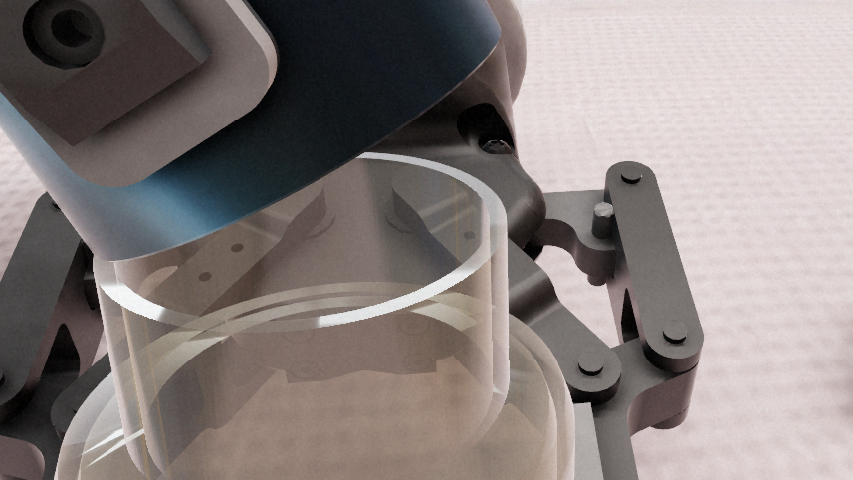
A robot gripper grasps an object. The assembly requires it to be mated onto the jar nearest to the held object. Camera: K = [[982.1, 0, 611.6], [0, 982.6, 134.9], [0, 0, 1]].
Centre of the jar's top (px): [310, 225]
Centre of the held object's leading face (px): [306, 129]
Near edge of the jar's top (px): [320, 329]
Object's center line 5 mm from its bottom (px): [286, 98]
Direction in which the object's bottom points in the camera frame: [0.42, 0.85, 0.33]
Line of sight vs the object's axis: 79.6°
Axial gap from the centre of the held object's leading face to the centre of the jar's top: 14.6 mm
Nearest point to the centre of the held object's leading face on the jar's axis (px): [301, 128]
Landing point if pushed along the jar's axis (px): [315, 226]
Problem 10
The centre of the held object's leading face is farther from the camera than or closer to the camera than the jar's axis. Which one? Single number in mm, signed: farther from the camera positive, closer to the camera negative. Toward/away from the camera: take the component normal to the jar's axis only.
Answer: -0.5
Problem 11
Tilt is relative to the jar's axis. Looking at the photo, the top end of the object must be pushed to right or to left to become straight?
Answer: right
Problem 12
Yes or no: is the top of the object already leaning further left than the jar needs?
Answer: yes
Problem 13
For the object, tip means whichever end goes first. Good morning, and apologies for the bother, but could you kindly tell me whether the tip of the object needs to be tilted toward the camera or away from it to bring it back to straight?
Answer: Away
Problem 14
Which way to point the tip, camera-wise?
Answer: Away from the camera.
